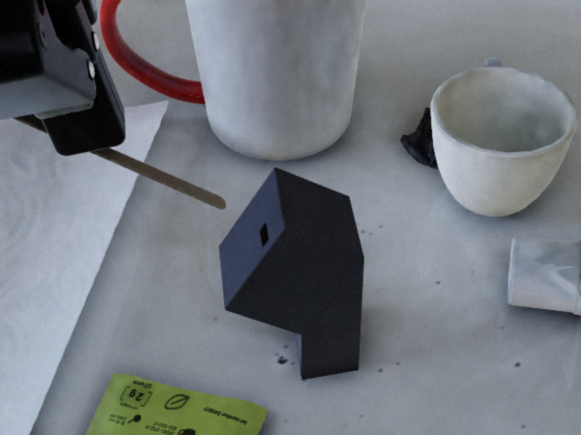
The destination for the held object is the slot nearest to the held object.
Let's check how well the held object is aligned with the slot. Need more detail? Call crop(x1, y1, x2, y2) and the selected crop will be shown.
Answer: crop(110, 110, 320, 320)
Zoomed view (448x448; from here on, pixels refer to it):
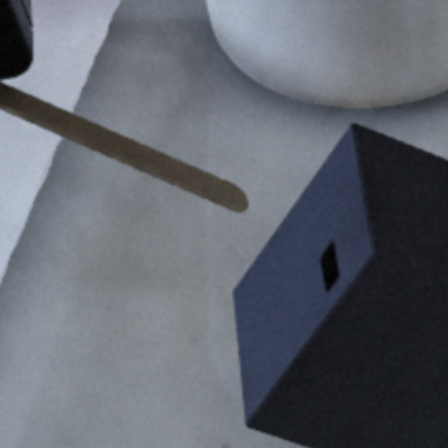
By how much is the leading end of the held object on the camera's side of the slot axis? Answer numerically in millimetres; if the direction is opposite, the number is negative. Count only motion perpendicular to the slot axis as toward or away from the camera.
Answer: 0
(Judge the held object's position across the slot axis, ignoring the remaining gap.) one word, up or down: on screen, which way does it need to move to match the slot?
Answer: down
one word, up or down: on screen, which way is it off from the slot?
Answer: up
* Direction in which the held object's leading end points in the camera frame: [0.75, 0.34, 0.56]
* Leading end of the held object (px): (245, 202)
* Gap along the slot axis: 18 mm
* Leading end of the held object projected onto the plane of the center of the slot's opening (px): (340, 238)
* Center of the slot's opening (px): (329, 267)
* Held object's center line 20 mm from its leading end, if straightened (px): (136, 162)
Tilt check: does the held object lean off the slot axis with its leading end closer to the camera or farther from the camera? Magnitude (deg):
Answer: 10° farther
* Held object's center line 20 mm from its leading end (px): (146, 159)
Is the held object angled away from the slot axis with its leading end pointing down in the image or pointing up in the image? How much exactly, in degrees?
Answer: 3° down
